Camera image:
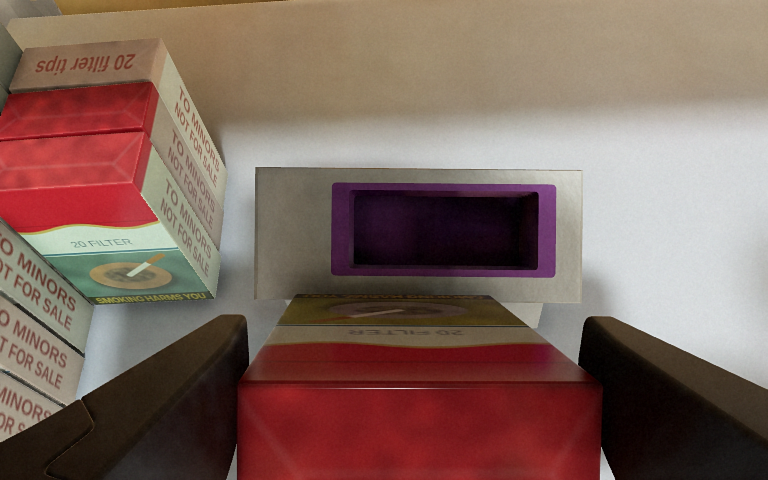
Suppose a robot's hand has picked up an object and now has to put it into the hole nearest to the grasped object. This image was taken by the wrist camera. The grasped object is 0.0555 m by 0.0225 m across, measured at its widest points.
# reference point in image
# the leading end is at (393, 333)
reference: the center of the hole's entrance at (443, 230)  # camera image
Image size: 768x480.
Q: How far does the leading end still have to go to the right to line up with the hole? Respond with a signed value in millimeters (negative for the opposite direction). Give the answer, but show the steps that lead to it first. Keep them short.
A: Leading end at (393, 333), hole at (443, 230)
Gap along the axis ≈ 10.5 mm
Pushed straight in, it lands at (392, 328)
Its miss has a component of 50.8 px to the left
Scale that way ≈ 3.36 px/mm
Offset = 50.8 / 3.36 = 15.1 mm
Answer: 15.1
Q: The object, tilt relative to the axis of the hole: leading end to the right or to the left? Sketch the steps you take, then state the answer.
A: Leading end at (393, 333)
50 mm back along its center line: (404, 384)
If it were straight, that would be at (394, 368)
The difference has a component of 9.9 px to the right
At about 4.83 px/mm, that's 9.9 / 4.83 = 2.0 mm
Its back end leans asin(2.0 / 50) = 2° that way, so its leading end points to the left
Answer: Left
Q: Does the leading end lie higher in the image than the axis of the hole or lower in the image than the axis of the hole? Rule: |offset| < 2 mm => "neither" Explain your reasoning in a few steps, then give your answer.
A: Leading end at (393, 333), hole at (443, 230)
Gap along the axis ≈ 10.5 mm
Pushed straight in, it lands at (392, 328)
Its miss has a component of 98.3 px toward the bottom of the picture
Scale that way ≈ 3.35 px/mm
Offset = 98.3 / 3.35 = 29.3 mm
Answer: Lower
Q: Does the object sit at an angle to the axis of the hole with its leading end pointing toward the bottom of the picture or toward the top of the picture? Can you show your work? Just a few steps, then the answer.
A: Leading end at (393, 333)
50 mm back along its center line: (404, 384)
If it were straight, that would be at (394, 368)
The difference has a component of 15.8 px toward the bottom of the picture
At about 4.83 px/mm, that's 15.8 / 4.83 = 3.3 mm
Its back end leans asin(3.3 / 50) = 4° that way, so its leading end points toward the top of the picture
Answer: Up
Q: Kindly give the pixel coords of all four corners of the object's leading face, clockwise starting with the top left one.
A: (294, 293), (491, 294), (489, 373), (294, 372)
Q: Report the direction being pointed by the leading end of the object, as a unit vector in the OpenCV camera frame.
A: [-0.03, -0.07, 1.00]
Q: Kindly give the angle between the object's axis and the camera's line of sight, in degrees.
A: 12
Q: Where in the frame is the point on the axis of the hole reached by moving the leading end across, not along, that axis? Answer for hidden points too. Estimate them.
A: (446, 229)
